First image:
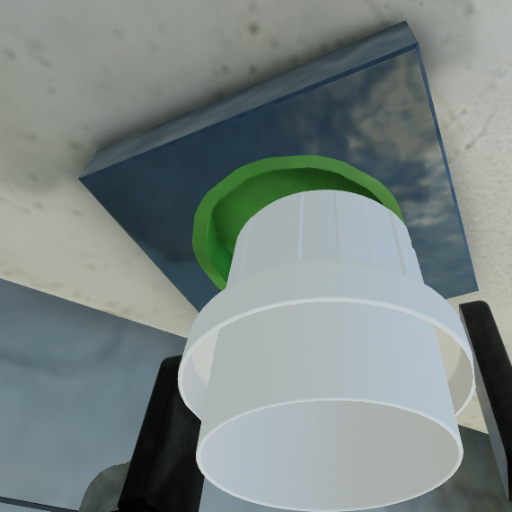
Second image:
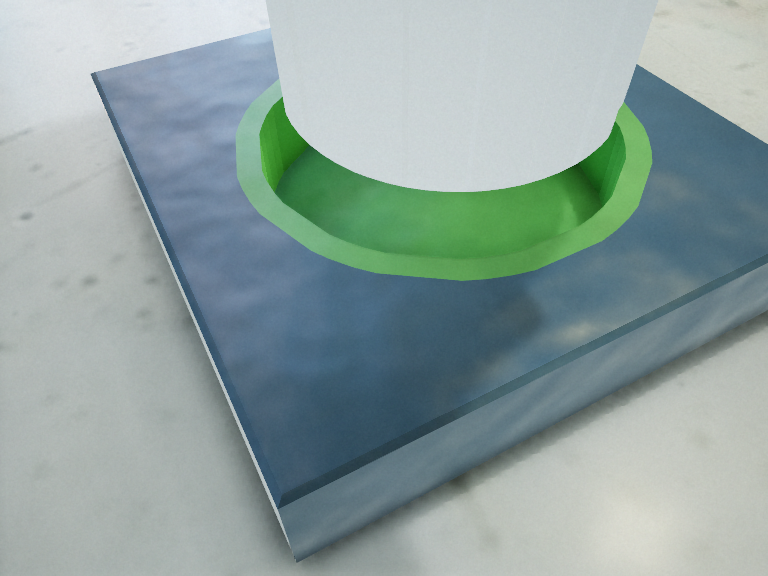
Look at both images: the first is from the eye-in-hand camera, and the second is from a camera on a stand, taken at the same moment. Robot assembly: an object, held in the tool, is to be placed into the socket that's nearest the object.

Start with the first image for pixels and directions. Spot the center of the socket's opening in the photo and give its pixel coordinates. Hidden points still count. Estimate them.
x=300, y=247

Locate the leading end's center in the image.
x=323, y=260

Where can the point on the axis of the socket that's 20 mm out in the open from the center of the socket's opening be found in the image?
x=299, y=293

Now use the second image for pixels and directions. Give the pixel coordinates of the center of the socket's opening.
x=439, y=130

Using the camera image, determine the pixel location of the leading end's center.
x=448, y=89

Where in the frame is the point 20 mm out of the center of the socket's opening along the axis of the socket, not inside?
x=445, y=14

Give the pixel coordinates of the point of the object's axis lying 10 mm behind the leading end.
x=452, y=34

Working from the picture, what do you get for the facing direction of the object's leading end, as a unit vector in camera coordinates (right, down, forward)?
[0.01, 0.66, 0.75]

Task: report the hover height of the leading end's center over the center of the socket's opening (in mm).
3.1

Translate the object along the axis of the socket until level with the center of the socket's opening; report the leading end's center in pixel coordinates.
x=447, y=104

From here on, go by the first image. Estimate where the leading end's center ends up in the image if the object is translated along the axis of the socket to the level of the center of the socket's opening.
x=323, y=253

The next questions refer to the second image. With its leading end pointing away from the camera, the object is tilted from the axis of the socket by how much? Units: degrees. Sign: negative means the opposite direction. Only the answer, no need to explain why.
0.8

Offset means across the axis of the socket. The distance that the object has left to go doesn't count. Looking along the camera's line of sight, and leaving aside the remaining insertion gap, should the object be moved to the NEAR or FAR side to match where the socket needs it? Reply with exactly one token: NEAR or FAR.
NEAR

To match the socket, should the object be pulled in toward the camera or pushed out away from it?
Pulled in

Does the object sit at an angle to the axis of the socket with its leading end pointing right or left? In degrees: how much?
0.3 degrees left

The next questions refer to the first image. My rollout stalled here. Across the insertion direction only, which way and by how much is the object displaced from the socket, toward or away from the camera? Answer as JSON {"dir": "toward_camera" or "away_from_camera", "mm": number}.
{"dir": "away_from_camera", "mm": 3.0}
